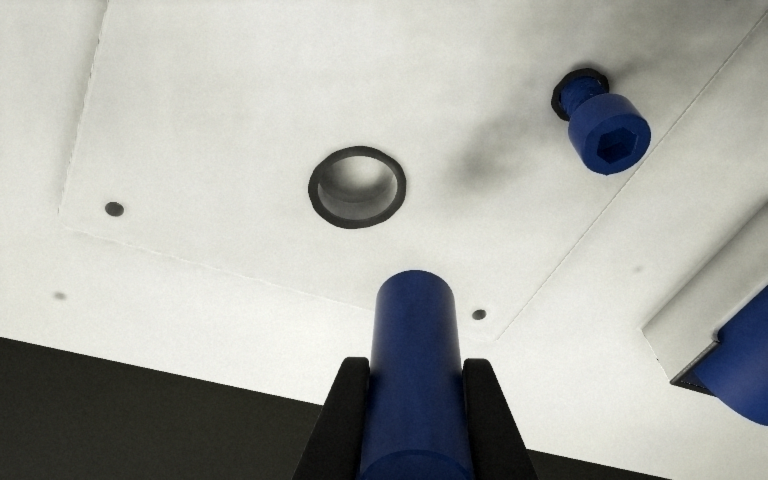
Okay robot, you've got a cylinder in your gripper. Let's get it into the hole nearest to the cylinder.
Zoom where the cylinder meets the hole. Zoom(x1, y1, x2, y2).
zoom(120, 40, 560, 480)
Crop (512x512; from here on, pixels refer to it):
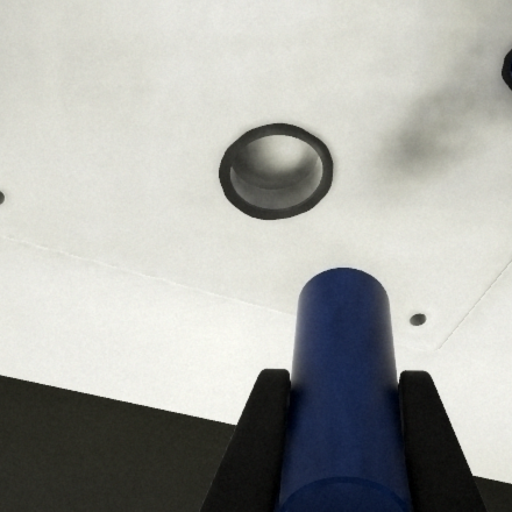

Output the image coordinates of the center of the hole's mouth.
x=276, y=174

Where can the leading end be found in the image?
x=343, y=306

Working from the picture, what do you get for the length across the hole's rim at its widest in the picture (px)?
93 px

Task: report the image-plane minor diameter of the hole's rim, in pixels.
76 px

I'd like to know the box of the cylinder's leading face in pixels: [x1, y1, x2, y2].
[297, 266, 389, 343]

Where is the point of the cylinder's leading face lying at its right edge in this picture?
x=389, y=301

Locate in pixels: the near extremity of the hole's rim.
x=269, y=135

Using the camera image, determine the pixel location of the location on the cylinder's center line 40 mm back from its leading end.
x=344, y=472

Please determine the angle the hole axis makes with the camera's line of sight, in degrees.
35°

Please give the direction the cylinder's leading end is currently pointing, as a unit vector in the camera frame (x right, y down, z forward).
[0.04, -0.46, 0.89]

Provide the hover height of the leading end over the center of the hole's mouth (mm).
21 mm

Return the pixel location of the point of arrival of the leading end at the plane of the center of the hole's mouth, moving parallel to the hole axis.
x=329, y=232

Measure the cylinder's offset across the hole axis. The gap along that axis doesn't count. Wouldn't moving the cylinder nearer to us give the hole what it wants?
Yes

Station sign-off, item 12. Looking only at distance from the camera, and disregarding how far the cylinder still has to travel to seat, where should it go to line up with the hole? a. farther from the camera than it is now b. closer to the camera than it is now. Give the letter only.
b

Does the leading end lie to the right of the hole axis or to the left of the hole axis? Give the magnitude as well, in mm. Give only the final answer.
Right, 8 mm

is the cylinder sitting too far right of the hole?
yes

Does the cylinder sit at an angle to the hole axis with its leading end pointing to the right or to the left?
Right

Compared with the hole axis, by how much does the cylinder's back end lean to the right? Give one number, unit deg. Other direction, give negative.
-6

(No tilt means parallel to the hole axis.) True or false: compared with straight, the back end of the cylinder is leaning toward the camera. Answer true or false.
true

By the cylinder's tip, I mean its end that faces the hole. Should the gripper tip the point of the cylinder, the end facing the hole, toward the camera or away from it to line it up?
Toward the camera

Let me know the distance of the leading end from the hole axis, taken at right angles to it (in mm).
17 mm

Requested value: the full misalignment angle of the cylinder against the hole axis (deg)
15°
